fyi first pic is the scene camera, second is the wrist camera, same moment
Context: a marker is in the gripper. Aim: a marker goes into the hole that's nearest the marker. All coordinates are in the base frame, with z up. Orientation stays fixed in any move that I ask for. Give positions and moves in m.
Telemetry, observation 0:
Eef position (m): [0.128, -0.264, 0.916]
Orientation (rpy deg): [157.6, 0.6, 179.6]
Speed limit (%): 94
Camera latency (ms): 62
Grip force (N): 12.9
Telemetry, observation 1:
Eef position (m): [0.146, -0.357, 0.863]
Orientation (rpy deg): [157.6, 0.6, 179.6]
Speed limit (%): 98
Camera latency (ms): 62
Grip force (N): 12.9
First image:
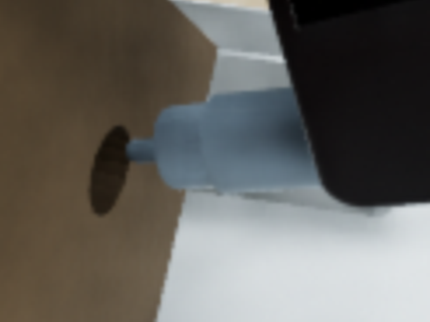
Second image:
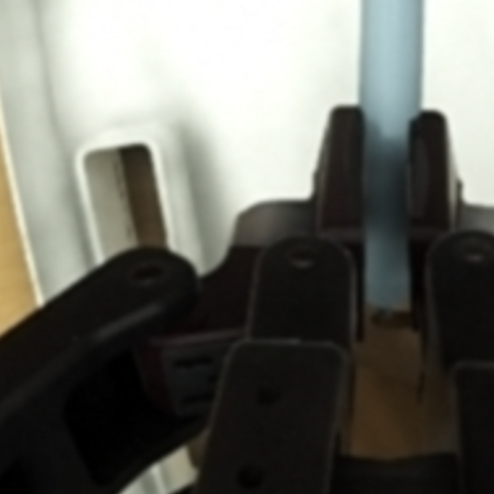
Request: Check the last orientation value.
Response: [157.6, 0.6, 179.6]

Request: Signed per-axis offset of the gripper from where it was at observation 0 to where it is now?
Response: [0.018, -0.093, -0.053]
